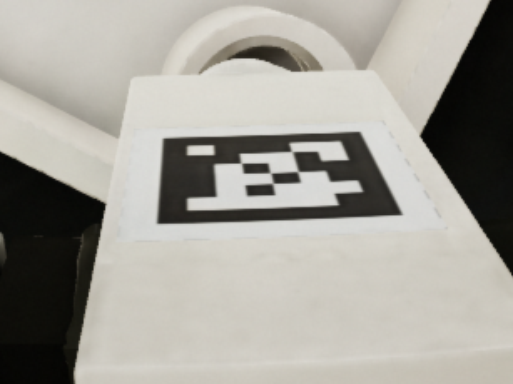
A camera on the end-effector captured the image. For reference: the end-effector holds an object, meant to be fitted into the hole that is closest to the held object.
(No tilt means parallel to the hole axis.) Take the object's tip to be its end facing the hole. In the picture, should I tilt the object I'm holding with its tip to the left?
Yes
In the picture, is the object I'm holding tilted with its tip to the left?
No
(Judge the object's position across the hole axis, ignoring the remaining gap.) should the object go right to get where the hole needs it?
yes
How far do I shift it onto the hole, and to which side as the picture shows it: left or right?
4.4 mm to the right
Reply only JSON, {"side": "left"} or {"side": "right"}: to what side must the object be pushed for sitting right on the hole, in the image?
{"side": "right"}
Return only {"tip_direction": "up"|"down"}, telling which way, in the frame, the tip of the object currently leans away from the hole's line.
{"tip_direction": "up"}
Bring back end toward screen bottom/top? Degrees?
Toward screen top, 9°
